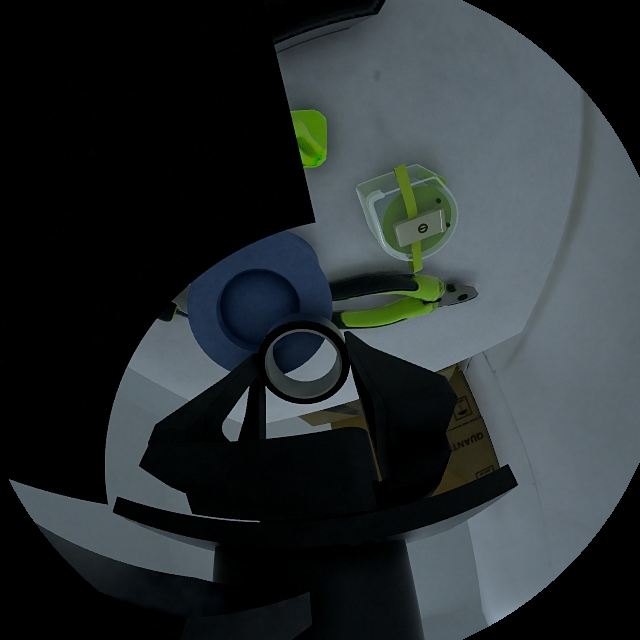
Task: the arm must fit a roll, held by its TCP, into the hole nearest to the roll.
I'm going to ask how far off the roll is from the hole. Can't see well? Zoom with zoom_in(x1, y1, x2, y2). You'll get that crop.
zoom_in(180, 200, 430, 450)
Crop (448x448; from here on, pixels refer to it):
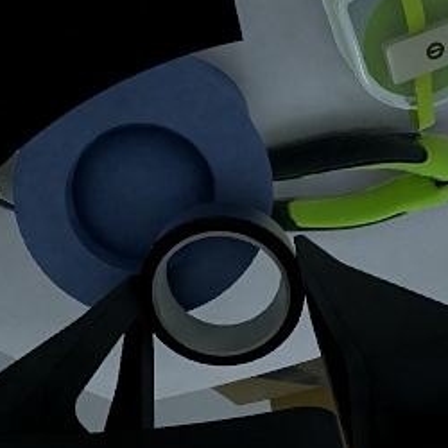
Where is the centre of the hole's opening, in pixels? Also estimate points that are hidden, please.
[140, 201]
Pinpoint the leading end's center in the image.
[223, 274]
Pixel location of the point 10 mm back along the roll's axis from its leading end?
[221, 286]
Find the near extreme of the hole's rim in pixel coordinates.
[135, 122]
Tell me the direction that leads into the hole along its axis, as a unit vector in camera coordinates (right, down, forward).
[-0.17, -0.29, 0.94]
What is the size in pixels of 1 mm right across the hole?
3.0
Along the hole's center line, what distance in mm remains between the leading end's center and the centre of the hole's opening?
6.5 mm
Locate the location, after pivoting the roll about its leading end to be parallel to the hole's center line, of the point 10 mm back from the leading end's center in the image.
[226, 287]
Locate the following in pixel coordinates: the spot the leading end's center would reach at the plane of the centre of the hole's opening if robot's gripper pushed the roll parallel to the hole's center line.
[221, 267]
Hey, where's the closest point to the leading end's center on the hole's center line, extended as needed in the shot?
[138, 206]
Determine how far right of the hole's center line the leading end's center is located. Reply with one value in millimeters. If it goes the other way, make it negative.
+26.4
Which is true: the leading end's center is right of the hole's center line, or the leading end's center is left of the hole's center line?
right
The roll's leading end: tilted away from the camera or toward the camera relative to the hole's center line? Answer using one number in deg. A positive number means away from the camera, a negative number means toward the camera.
+2
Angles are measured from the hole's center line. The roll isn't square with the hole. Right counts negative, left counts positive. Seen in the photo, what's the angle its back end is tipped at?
9°
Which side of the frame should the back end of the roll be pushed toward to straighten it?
Right
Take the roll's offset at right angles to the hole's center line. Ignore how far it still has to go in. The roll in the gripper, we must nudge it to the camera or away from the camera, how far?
To the camera, 25.6 mm.
